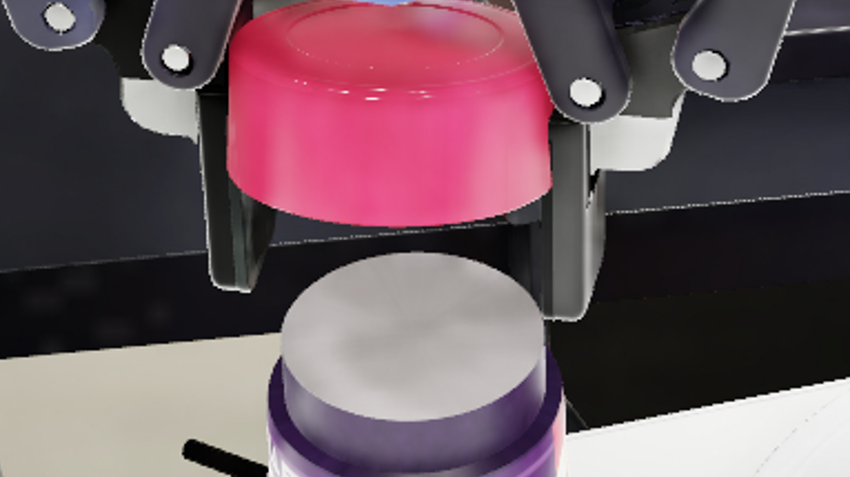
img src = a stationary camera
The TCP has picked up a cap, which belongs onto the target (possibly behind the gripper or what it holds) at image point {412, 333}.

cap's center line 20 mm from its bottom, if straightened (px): (388, 60)
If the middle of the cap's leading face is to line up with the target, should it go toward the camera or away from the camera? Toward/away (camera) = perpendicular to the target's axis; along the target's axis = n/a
away
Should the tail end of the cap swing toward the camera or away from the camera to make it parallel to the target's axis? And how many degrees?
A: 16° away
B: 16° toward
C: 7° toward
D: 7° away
B
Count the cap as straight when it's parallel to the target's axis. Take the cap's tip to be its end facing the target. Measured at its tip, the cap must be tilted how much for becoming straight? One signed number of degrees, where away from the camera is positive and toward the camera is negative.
+16°
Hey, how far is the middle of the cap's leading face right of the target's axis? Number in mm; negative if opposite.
-2
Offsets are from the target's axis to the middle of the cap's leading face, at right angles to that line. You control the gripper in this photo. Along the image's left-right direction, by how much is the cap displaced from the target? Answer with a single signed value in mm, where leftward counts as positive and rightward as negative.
+2 mm
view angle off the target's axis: 51°
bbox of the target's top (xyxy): [282, 253, 542, 419]
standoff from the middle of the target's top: 34 mm
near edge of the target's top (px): (416, 420)
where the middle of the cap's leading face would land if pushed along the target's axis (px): (400, 339)
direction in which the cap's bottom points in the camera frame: [0.00, 0.94, 0.34]
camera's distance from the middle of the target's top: 51.9 cm
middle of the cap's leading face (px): (393, 168)
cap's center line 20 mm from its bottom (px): (394, 43)
